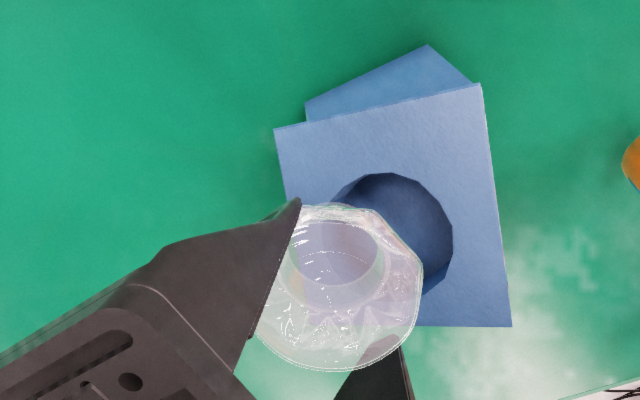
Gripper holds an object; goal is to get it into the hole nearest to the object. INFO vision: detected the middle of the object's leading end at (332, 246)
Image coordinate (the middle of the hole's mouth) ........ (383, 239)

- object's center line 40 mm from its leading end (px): (329, 299)
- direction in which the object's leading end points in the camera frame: [0.05, -0.35, 0.94]
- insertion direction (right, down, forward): [0.39, -0.17, 0.90]
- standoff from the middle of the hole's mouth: 8.5 mm
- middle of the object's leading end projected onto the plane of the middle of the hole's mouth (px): (339, 241)
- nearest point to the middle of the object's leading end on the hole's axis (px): (378, 245)
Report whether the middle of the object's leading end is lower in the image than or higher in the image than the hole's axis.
lower
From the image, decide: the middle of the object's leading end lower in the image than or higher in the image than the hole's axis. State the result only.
lower
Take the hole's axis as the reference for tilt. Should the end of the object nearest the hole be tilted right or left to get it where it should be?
right
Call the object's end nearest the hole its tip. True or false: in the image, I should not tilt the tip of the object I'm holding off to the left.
True
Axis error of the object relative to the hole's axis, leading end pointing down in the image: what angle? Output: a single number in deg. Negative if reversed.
-10
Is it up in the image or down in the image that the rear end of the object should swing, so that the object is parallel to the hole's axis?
up
